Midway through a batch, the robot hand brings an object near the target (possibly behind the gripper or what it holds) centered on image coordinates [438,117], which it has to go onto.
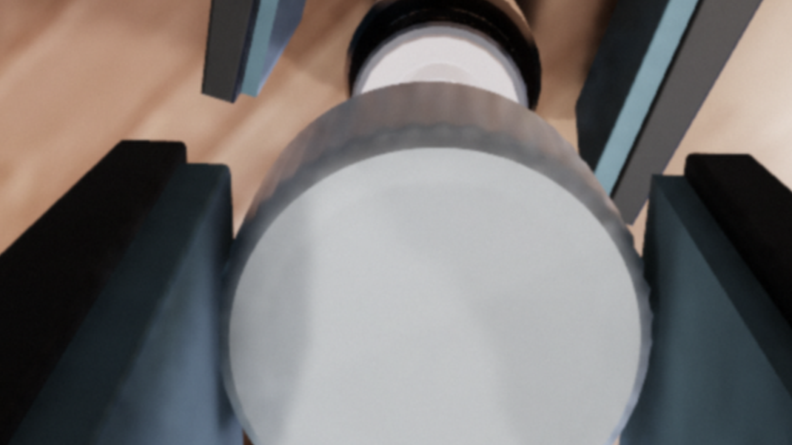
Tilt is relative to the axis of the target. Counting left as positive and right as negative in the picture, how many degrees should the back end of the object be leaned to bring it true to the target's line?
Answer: 3°
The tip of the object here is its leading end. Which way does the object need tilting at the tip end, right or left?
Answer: Right
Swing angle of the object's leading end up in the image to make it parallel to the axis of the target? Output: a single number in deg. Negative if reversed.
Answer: 1
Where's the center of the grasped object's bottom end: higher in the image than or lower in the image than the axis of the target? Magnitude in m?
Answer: Lower, 0.0036 m
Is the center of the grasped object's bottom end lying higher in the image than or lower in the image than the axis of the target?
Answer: Lower
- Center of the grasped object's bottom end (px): [428, 261]
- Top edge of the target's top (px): [438, 35]
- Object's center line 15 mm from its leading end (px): [434, 341]
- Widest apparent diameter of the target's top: 163 px
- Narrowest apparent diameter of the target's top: 157 px
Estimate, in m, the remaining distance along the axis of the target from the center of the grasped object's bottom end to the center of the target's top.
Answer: Can't tell exactly when looking along the axis: about 0.0260 to 0.0380 m. A side view would settle it.
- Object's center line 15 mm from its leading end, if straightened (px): [420, 347]
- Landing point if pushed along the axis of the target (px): [438, 151]
